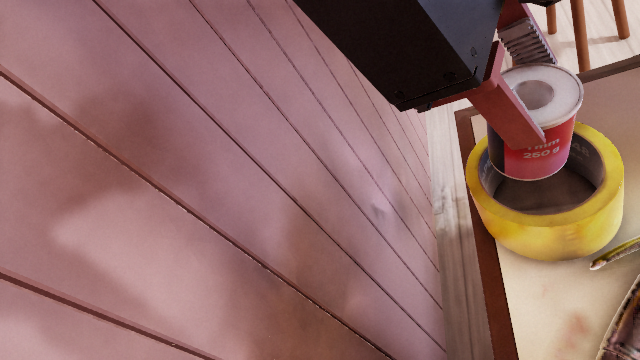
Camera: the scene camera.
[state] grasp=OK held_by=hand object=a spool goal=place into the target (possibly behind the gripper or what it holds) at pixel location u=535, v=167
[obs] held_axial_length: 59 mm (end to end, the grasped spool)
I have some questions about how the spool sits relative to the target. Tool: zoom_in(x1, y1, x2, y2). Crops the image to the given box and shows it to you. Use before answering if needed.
zoom_in(400, 30, 640, 270)
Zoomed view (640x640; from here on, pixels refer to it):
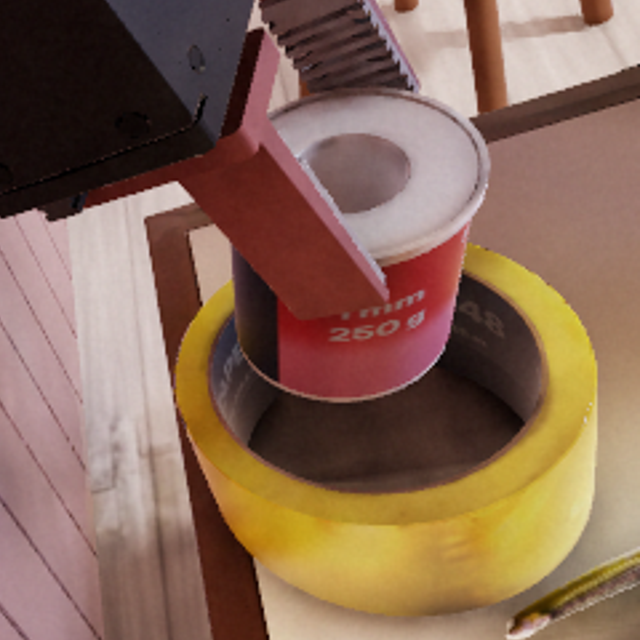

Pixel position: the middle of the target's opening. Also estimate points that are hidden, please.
[361, 366]

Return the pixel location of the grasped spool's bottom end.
[338, 323]

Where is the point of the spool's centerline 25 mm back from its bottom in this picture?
[342, 264]

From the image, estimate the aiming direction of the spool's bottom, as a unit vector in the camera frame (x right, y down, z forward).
[0.36, 0.55, 0.75]

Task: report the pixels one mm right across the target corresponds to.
4.2

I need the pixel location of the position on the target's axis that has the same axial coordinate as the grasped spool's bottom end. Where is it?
[358, 349]

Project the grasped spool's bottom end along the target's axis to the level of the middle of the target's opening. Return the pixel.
[342, 340]

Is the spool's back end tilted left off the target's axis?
No

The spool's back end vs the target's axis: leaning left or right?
Right

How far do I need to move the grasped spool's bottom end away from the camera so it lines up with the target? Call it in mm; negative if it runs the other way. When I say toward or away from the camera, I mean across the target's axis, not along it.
-10.3

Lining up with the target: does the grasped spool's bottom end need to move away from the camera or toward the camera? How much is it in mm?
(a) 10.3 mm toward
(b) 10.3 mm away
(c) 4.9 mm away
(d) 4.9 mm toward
a

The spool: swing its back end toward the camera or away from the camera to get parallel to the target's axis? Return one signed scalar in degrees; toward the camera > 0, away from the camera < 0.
-4

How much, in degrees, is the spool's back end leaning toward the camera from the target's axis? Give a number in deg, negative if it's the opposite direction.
4

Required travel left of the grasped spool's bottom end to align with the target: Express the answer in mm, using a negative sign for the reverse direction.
-3.2

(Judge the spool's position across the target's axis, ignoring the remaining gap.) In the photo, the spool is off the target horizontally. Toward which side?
The left side

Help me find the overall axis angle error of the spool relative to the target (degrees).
9
